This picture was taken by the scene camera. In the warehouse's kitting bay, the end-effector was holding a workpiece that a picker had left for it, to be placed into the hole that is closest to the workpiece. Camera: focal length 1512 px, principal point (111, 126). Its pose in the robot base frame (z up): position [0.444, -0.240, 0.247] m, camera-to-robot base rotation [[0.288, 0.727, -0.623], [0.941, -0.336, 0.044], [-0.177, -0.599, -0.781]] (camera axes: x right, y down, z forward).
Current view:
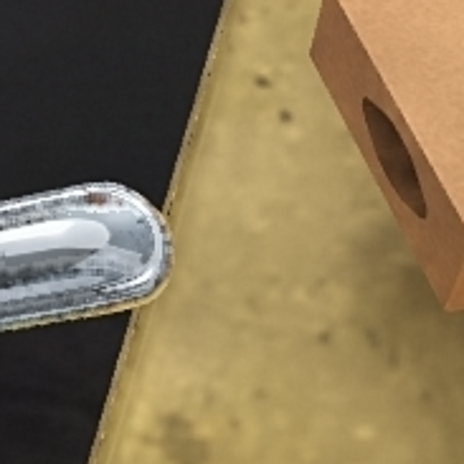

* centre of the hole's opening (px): (393, 156)
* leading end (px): (170, 232)
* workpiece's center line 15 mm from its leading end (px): (64, 252)
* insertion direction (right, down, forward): [0.95, -0.17, 0.24]
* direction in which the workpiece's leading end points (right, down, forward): [0.95, -0.17, 0.25]
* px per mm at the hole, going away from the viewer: 3.0

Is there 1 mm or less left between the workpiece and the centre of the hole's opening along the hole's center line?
no
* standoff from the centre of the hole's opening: 32 mm
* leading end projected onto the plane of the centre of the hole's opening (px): (383, 190)

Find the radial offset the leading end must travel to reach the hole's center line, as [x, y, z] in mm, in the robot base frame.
[-0.3, 1.8, 6.7]

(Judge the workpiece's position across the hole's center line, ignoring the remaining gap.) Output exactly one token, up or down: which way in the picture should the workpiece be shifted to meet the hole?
up

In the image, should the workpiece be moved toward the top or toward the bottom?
Top

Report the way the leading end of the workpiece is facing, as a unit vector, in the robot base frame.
[0.00, 0.96, -0.26]

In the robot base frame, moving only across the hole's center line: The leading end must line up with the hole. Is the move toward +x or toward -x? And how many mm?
0 mm

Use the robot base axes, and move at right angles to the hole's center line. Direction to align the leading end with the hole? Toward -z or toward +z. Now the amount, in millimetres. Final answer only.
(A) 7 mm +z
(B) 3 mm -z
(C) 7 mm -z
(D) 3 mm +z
A

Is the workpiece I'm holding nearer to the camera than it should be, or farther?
It's farther than it should be.

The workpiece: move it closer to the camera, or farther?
Closer
